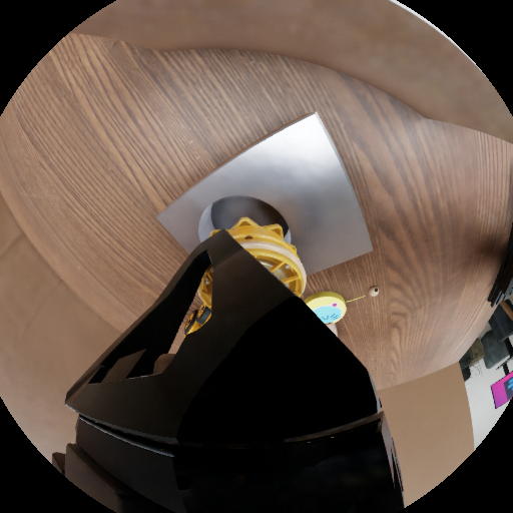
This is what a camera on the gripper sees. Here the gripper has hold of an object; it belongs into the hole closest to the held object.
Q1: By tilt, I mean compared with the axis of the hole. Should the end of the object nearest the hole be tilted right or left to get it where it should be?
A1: right

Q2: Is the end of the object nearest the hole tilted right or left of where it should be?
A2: left

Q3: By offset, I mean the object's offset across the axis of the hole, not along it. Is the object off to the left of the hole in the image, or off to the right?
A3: It's off to the right.

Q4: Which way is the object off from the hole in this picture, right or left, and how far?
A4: Right, 6.0 mm

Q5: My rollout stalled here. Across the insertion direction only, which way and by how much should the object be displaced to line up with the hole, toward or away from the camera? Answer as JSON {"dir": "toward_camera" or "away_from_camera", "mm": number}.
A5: {"dir": "toward_camera", "mm": 4.2}

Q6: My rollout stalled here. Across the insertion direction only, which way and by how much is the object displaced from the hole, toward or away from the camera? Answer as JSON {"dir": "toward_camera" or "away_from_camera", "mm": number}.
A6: {"dir": "away_from_camera", "mm": 4.2}

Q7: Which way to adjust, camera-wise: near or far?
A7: Near.
